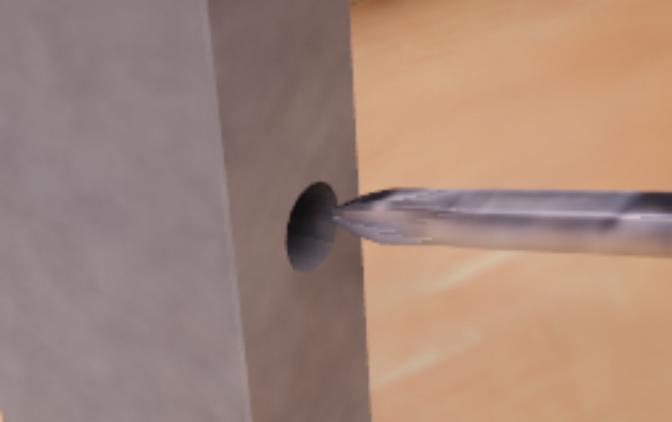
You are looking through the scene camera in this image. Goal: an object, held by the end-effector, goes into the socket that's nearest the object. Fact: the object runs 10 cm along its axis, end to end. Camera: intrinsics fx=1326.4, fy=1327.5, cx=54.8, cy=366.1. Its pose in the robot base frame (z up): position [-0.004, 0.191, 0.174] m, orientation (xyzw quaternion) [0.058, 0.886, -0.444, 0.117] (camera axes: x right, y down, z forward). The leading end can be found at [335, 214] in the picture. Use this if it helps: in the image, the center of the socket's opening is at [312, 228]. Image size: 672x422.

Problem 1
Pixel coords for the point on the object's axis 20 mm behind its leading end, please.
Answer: [523, 221]

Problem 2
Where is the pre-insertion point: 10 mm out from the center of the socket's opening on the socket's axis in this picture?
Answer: [393, 246]

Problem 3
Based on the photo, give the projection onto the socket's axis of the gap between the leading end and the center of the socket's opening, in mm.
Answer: 4.9

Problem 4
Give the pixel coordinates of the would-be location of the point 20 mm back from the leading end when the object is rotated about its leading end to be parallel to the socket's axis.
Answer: [517, 252]

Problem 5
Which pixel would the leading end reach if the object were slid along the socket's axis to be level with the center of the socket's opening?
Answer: [296, 206]

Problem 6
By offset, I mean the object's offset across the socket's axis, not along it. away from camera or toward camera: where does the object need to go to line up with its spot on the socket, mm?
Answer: away from camera, 4.1 mm

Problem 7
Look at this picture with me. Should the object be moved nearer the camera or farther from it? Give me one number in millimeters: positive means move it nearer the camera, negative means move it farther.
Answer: -4.1 mm

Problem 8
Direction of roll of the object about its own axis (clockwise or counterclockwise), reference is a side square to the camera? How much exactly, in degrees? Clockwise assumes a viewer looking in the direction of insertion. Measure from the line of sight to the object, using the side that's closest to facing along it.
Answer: 25° counterclockwise

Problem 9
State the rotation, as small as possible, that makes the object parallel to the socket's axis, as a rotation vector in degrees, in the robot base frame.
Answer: [-4, -5, -5]

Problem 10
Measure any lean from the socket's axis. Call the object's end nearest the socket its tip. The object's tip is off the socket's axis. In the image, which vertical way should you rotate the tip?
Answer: Up

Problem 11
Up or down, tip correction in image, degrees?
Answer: Up 8°

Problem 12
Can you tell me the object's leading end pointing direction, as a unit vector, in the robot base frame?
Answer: [0.79, -0.61, -0.12]

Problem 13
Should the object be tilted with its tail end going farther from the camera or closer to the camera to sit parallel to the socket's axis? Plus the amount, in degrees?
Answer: 0°

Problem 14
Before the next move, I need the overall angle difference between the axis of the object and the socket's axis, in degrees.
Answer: 8
